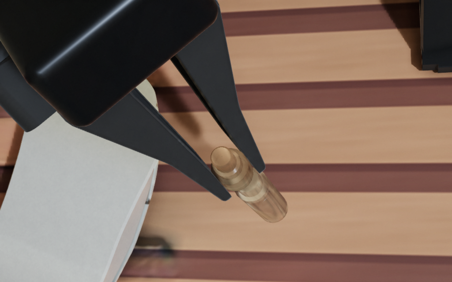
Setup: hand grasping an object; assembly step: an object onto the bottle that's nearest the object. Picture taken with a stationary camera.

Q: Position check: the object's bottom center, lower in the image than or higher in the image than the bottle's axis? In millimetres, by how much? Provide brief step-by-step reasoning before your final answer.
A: Bottom at [235, 173], bottle at [245, 178]
Gap along the axis ≈ 2.0 mm
Pushed straight on, it lands at [236, 174]
Its miss has a component of 4.8 px up in the image
Scale that way ≈ 2.52 px/mm
Offset = 4.8 / 2.52 = 1.9 mm
Final answer: higher, 1.9 mm

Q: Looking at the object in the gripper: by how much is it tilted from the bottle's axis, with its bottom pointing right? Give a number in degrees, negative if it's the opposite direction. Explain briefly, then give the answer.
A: Bottom at [235, 173]
20 mm back along its center line: [225, 162]
If it were straight, that would be at [224, 161]
The difference has a component of 1.3 px right
At about 2.71 px/mm, that's 1.3 / 2.71 = 0.5 mm
Its tail end leans asin(0.5 / 20) = 1° that way, so its bottom points left
Final answer: -1

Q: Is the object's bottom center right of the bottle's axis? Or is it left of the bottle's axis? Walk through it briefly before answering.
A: Bottom at [235, 173], bottle at [245, 178]
Gap along the axis ≈ 2.0 mm
Pushed straight on, it lands at [236, 174]
Its miss has a component of 8.7 px left
Scale that way ≈ 2.54 px/mm
Offset = 8.7 / 2.54 = 3.4 mm
Final answer: left
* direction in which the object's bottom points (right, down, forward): [0.19, 0.24, 0.95]
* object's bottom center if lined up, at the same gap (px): [244, 177]
